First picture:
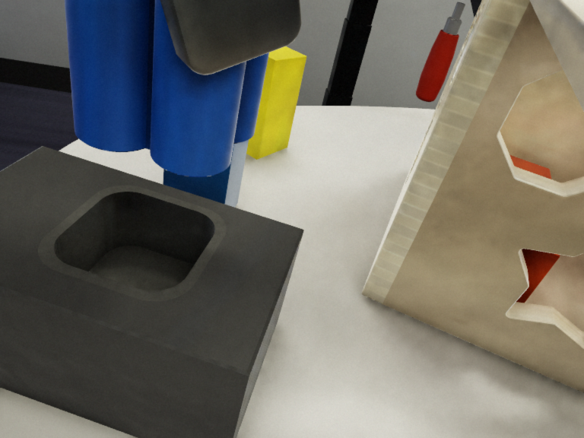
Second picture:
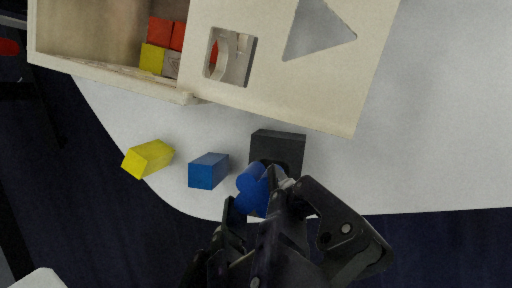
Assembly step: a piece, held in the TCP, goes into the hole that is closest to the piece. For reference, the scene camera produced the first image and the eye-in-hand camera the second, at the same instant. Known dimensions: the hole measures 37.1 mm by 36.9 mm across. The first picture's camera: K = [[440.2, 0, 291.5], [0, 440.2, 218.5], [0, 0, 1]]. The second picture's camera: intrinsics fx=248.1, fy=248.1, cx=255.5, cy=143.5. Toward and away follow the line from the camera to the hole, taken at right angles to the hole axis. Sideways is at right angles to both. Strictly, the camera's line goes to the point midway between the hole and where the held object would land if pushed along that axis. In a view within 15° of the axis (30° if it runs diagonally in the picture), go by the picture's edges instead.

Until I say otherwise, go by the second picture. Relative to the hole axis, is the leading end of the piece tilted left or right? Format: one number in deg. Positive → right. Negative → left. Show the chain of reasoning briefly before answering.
Leading end at x=264, y=180
30 mm back along its center line: x=258, y=192
If it were straight, that would be at x=258, y=192
The difference has a component of 0.4 px left
At about 1.2 px/mm, that's 0.4 / 1.2 = 0.3 mm
Its rear end leans asin(0.3 / 30) = 1° that way, so its leading end points right
Answer: +1
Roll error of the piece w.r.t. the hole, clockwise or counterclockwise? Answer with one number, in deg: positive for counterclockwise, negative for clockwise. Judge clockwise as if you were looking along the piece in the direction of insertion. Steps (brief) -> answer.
Across its leading end, its midline runs from x=246, y=177 to x=283, y=183
Matched to the hole, that would run from x=246, y=177 to x=283, y=183
So it's rolled about 0°
Answer: 0
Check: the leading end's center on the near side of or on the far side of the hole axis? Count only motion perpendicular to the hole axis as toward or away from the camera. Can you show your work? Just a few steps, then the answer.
The second picture: leading end at x=264, y=180, hole at x=271, y=176
The first picture: leading end at x=172, y=130, hole at x=140, y=235
Let g be the gap along the axis, d the offset away from the second picture's camera, and s the offset to the right in the second picture
s ≈ -4.0 mm
In the second picture it looks 6.3 mm out along the axis: 0.35 g + 0.94 d + 0.02 s = 6.3
In the first picture it looks 25.5 mm out along the axis: 0.76 g + 0.49 d - 0.43 s = 25.5
Solving: g = 35.4 mm, d = -6.4 mm
Answer: near side
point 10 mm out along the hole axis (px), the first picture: x=140, y=207
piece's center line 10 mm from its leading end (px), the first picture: x=174, y=91
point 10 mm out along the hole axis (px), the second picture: x=269, y=179
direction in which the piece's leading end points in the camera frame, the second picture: [0.22, -0.18, 0.96]
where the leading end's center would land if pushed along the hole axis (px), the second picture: x=270, y=169
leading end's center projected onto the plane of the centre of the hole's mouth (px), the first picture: x=166, y=239
